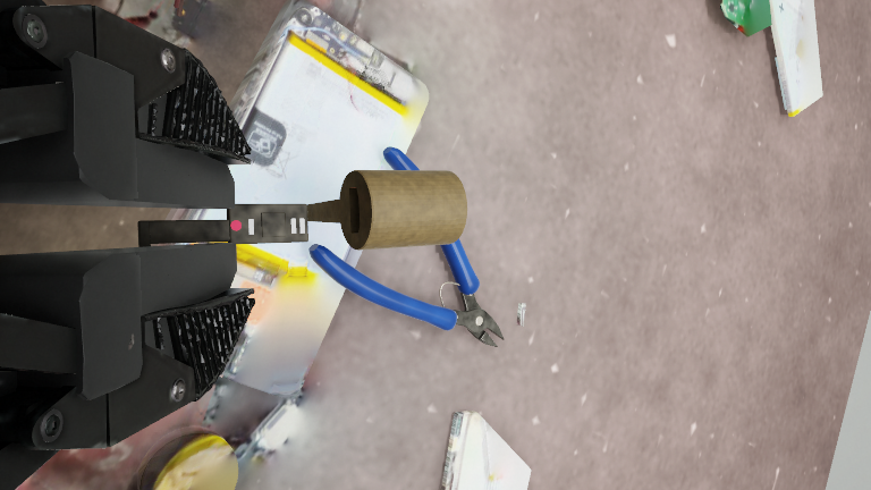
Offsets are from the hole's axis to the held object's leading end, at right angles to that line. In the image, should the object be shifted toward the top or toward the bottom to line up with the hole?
Toward the top
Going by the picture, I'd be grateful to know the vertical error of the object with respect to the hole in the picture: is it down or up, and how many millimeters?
Down, 3.7 mm
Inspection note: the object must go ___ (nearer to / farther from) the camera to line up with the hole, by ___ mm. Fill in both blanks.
Nearer to, 7.6 mm
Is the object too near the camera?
No
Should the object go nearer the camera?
Yes
